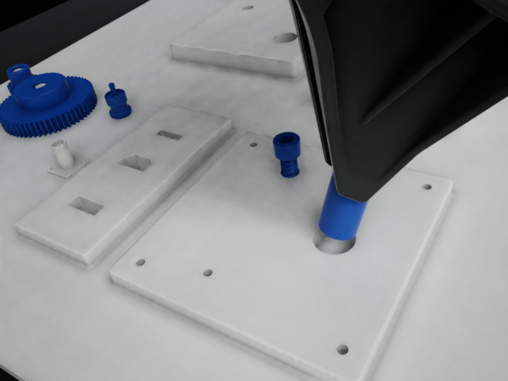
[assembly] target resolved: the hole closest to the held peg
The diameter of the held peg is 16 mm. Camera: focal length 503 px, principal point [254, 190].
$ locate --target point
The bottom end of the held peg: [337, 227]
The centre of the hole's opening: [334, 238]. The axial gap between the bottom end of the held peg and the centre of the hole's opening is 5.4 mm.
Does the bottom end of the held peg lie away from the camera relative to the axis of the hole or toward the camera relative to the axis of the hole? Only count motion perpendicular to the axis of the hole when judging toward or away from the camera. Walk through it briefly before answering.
Leading end at [337, 227], hole at [334, 238]
Gap along the axis ≈ 5.4 mm
Pushed straight in, it lands at [337, 236]
Its miss has a component of 1.8 px away from the camera
Scale that way ≈ 1.76 px/mm
Offset = 1.8 / 1.76 = 1.0 mm
So: away
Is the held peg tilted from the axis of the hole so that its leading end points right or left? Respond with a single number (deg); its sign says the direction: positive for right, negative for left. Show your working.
Leading end at [337, 227]
10 mm back along its center line: [343, 208]
If it were straight, that would be at [336, 208]
The difference has a component of 6.7 px right
At about 2.61 px/mm, that's 6.7 / 2.61 = 2.6 mm
Its upper end leans asin(2.6 / 10) = 15° that way, so its leading end points left
So: -15
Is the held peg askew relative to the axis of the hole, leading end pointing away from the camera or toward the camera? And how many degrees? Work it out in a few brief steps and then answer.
Leading end at [337, 227]
10 mm back along its center line: [343, 208]
If it were straight, that would be at [336, 208]
The difference has a component of 0.7 px away from the camera
At about 1.73 px/mm, that's 0.7 / 1.73 = 0.4 mm
Its upper end leans asin(0.4 / 10) = 2° that way, so its leading end points toward the camera
So: 2° toward
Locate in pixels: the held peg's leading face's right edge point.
[357, 230]
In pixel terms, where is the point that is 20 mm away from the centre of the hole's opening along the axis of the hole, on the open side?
[332, 201]
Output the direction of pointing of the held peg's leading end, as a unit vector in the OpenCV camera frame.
[-0.13, 0.77, 0.62]
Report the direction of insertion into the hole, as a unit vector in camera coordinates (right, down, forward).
[0.13, 0.76, 0.63]
